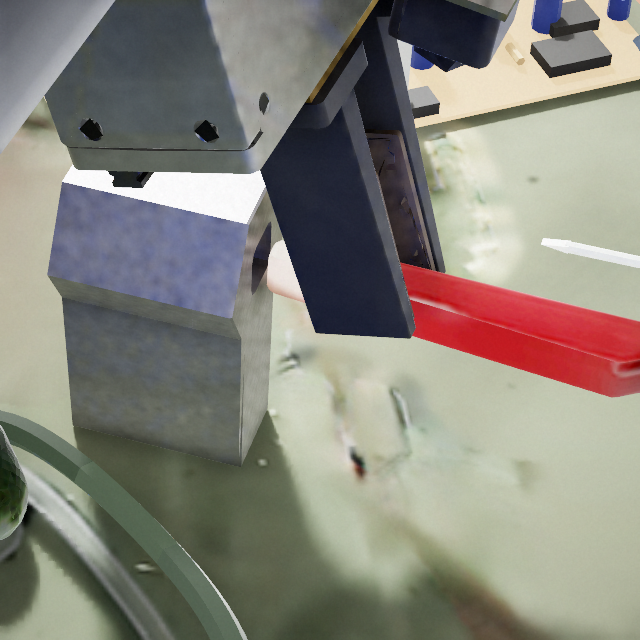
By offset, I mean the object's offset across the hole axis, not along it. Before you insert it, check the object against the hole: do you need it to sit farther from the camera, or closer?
Closer

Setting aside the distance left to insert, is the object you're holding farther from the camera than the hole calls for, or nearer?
Farther

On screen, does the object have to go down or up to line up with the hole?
Up

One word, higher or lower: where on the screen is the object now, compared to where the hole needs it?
lower
